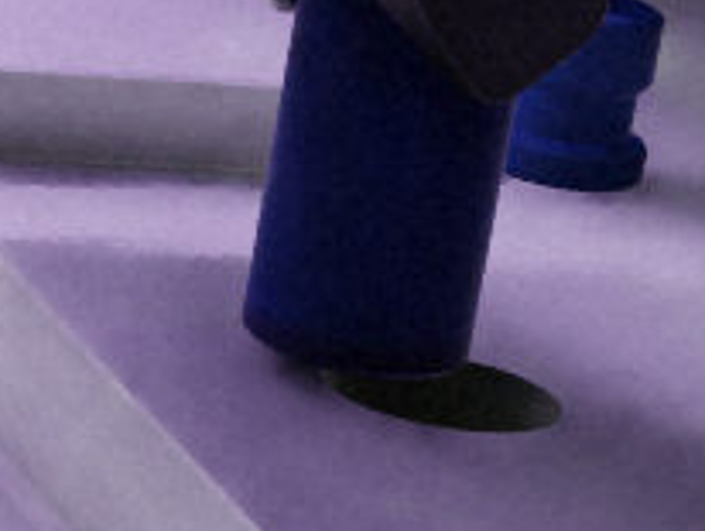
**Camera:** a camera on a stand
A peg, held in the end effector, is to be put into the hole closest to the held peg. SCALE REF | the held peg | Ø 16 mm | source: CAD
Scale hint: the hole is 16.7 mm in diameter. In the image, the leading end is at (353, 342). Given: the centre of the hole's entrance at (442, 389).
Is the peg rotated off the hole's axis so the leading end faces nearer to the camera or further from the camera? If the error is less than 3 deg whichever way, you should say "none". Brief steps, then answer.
Leading end at (353, 342)
20 mm back along its center line: (403, 69)
If it were straight, that would be at (401, 68)
The difference has a component of 0.4 px nearer to the camera
At about 3.52 px/mm, that's 0.4 / 3.52 = 0.1 mm
Its top leans asin(0.1 / 20) = 0° that way
Answer: none
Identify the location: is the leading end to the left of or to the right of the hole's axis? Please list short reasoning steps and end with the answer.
Leading end at (353, 342), hole at (442, 389)
Gap along the axis ≈ 1.6 mm
Pushed straight in, it lands at (350, 363)
Its miss has a component of 95.5 px to the left
Scale that way ≈ 14.44 px/mm
Offset = 95.5 / 14.44 = 6.6 mm
Answer: left
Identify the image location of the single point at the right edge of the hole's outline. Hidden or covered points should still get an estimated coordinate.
(563, 411)
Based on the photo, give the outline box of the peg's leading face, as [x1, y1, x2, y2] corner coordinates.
[240, 304, 467, 381]
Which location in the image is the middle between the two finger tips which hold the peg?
(422, 25)
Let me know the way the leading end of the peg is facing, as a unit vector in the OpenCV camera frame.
[-0.14, 0.94, 0.30]
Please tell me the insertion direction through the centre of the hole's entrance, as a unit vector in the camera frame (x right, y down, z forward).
[-0.13, 0.95, 0.30]
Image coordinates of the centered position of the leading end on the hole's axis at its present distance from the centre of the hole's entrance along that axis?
(446, 368)
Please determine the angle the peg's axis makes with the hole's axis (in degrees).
1 deg
